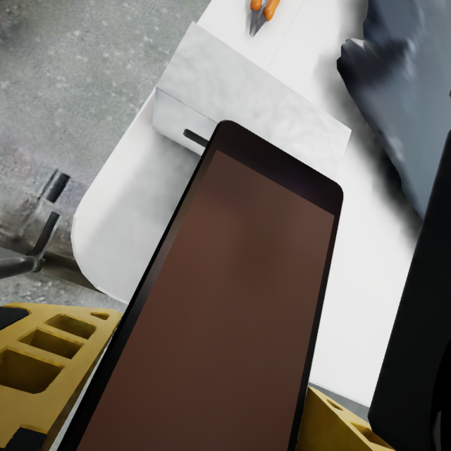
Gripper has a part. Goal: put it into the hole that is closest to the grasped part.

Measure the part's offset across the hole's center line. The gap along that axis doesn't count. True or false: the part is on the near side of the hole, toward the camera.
True
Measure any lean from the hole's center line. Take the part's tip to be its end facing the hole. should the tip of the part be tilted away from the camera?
no
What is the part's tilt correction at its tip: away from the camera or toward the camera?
The tip needs 10° toward the camera.
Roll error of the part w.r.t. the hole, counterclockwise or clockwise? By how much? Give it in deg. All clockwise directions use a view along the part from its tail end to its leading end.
Counterclockwise, 2°
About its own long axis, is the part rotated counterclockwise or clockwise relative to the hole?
Counterclockwise
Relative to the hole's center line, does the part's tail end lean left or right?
Right
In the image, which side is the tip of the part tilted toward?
Left
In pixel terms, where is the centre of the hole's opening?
(239, 162)
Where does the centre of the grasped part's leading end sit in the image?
(284, 156)
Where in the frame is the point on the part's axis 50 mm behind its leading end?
(259, 235)
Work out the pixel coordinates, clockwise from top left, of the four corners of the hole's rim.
(185, 127), (293, 189), (285, 192), (182, 134)
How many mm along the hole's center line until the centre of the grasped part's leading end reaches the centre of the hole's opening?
1.4 mm
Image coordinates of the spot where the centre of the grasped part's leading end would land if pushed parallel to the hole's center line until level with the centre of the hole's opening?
(285, 154)
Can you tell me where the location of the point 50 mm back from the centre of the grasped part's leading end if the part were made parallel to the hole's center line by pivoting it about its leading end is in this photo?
(253, 238)
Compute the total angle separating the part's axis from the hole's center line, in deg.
10°
